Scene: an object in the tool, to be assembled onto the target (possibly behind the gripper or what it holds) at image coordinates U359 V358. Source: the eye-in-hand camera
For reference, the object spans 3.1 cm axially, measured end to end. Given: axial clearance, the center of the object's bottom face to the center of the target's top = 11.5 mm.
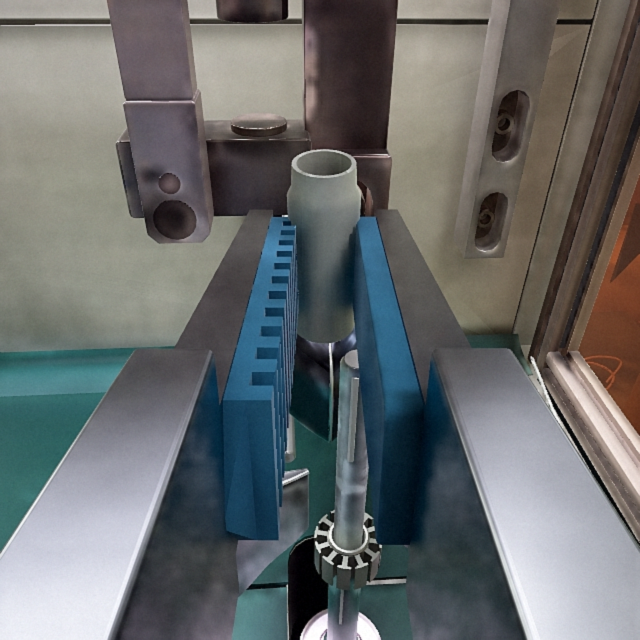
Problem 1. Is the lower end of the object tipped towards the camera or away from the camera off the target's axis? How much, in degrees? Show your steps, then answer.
If it were straight, the object would be seen about 54° from end-on
It's seen about 49° from end-on
Its rear end leans 54 - 49 = 5° towards the camera, so its lower end points away from the camera
Final answer: Away, 5 degrees
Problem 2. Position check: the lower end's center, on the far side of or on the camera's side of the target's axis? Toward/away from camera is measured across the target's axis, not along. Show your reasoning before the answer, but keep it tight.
Lower end at (323, 324), target at (359, 358)
Gap along the axis ≈ 11.5 mm
Pushed straight on, it lands at (322, 373)
Its miss has a component of 16.3 px towards the camera
Scale that way ≈ 3.34 px/mm
Offset = 16.3 / 3.34 = 4.9 mm
Final answer: Camera's side
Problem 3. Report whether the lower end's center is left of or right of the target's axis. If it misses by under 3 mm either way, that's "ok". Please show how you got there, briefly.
Lower end at (323, 324), target at (359, 358)
Gap along the axis ≈ 11.5 mm
Pushed straight on, it lands at (322, 373)
Its miss has a component of 35.7 px left
Scale that way ≈ 5.18 px/mm
Offset = 35.7 / 5.18 = 6.9 mm
Final answer: Left
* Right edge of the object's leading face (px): (354, 325)
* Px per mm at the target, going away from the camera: 3.2
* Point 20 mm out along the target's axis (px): (364, 270)
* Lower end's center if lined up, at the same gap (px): (362, 310)
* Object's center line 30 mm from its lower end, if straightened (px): (326, 158)
